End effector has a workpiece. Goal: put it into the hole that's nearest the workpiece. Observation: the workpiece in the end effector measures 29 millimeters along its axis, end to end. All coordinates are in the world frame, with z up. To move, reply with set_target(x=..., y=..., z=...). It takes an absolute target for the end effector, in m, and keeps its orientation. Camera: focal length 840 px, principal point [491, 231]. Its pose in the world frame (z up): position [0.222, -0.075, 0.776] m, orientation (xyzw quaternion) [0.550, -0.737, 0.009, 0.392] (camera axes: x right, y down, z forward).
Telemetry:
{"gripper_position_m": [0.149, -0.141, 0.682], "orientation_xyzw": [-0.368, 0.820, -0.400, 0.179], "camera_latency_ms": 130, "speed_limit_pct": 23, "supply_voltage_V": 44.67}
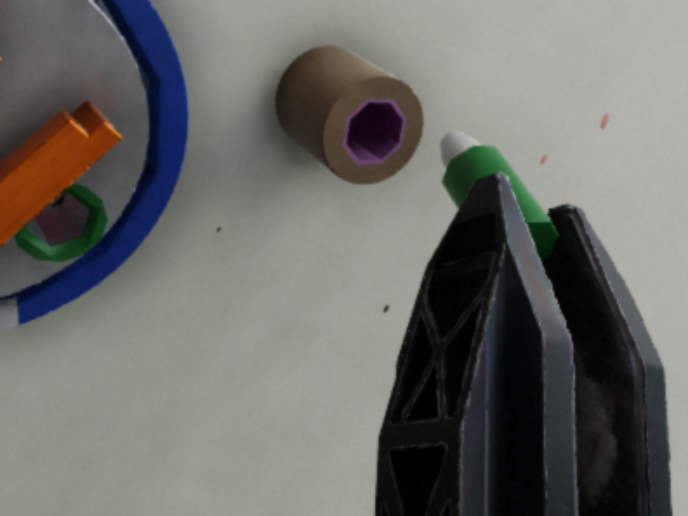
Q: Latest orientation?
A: [-0.368, 0.820, -0.400, 0.179]
